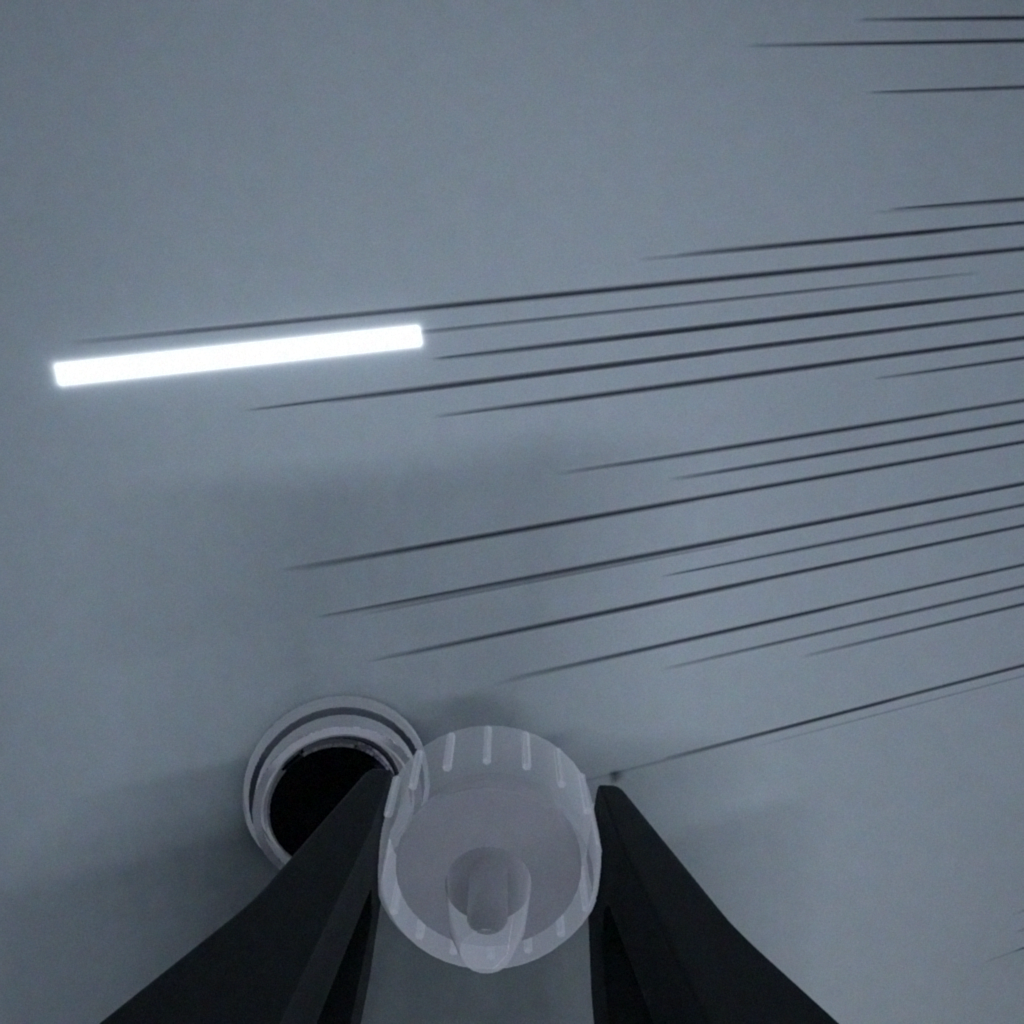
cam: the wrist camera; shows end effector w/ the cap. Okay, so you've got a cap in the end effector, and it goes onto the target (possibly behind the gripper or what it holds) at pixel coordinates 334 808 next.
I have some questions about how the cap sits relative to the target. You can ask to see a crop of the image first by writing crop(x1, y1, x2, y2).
crop(230, 474, 780, 1024)
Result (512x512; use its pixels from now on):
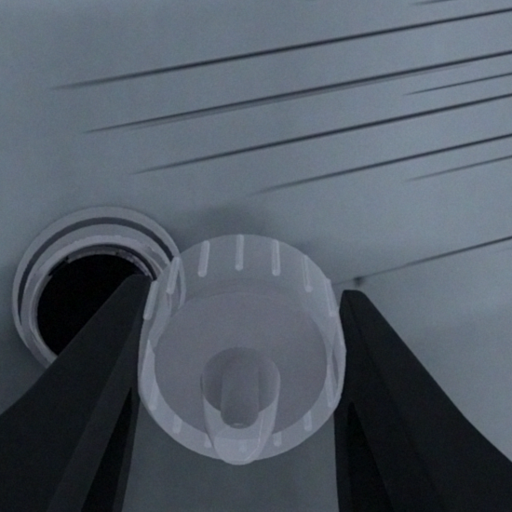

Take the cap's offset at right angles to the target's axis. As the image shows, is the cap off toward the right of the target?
Yes

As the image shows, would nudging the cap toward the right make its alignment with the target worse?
Yes

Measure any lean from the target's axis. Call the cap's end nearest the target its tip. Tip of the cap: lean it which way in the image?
Left

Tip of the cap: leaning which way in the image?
Right

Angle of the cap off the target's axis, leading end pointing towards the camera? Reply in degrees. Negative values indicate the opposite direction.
+5

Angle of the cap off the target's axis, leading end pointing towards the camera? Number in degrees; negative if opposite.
+5

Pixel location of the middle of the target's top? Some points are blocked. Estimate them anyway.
(97, 311)

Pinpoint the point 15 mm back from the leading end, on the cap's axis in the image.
(240, 392)

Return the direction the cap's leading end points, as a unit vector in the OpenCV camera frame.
[-0.01, -0.23, 0.97]

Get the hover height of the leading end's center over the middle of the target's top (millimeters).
12

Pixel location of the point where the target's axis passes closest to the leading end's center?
(98, 351)

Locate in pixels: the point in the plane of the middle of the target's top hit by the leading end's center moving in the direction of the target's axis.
(226, 285)
